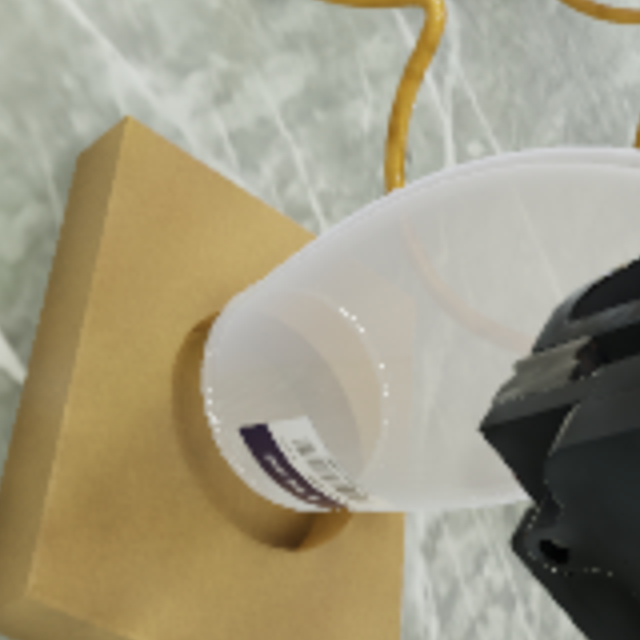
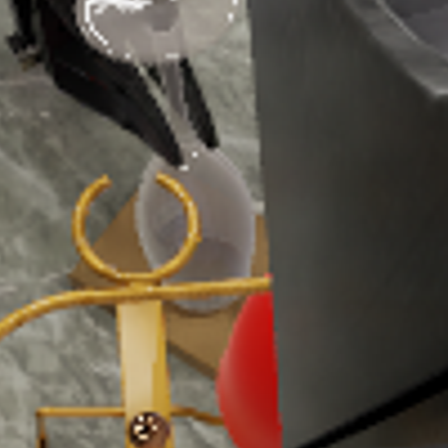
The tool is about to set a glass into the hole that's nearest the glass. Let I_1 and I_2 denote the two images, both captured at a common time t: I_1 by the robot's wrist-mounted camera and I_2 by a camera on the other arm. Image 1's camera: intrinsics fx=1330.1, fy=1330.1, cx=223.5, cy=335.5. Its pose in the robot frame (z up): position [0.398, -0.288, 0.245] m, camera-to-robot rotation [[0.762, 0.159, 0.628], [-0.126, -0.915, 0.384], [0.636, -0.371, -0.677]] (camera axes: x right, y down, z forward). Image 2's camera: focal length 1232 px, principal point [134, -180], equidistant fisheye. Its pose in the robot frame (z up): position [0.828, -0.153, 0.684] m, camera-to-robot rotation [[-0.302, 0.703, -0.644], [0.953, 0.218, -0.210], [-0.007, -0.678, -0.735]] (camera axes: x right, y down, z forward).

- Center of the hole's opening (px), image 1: [271, 426]
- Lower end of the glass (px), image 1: [298, 394]
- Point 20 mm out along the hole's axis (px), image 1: [338, 393]
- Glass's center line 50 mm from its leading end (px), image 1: [468, 337]
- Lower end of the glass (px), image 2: [205, 272]
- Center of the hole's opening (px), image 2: [197, 272]
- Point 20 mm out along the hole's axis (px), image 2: [198, 258]
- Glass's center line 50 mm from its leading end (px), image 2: [197, 223]
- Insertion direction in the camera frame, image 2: [0.01, 0.68, 0.74]
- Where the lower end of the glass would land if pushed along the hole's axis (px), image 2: [204, 277]
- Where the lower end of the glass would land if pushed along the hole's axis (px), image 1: [274, 406]

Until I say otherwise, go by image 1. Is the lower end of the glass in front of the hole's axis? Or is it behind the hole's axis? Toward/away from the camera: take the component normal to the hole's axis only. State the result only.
Behind

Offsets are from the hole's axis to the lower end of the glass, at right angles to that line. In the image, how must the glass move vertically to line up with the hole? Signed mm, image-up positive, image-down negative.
-3.5 mm

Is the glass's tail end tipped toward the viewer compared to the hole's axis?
Yes

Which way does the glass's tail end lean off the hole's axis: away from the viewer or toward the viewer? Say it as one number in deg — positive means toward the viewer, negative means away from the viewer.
10

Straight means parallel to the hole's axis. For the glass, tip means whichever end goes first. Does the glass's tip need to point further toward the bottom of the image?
Yes

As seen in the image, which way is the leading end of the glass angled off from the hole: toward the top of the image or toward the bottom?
top

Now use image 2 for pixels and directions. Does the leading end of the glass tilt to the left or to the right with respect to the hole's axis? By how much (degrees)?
Right, 8 deg

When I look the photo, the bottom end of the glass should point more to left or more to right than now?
left
